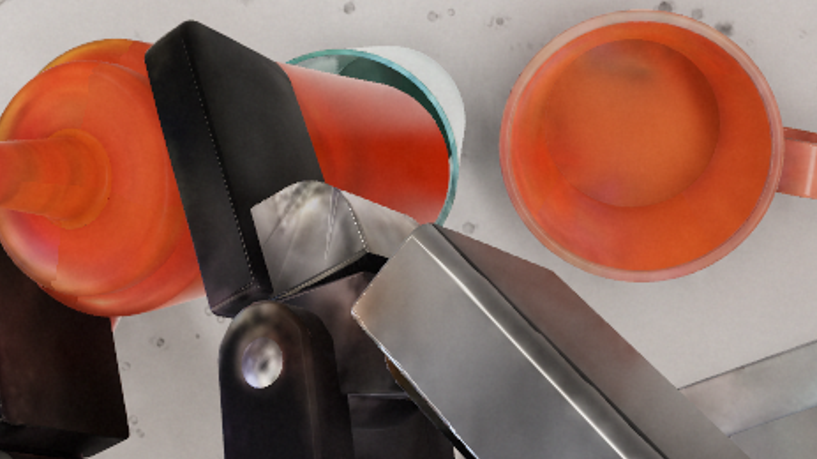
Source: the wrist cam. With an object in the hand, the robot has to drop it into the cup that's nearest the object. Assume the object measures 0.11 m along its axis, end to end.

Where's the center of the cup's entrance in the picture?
(338, 167)
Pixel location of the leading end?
(367, 170)
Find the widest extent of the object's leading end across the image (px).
175
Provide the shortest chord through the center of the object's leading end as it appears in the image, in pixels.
163
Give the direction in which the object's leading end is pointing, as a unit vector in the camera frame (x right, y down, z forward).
[0.36, -0.02, 0.93]
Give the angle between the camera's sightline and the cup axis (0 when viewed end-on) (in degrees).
15.9
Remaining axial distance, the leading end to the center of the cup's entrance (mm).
6 mm
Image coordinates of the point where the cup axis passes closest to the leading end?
(332, 173)
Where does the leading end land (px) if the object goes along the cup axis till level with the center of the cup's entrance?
(372, 164)
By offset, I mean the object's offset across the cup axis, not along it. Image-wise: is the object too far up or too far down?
Too far up
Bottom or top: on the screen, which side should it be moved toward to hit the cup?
bottom
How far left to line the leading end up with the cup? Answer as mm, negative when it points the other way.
7
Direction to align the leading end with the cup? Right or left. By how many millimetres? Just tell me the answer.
7 mm left
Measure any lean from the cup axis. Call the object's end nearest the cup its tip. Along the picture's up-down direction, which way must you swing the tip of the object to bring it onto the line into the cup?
Upward
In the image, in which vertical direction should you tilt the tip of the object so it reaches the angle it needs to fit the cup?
Up
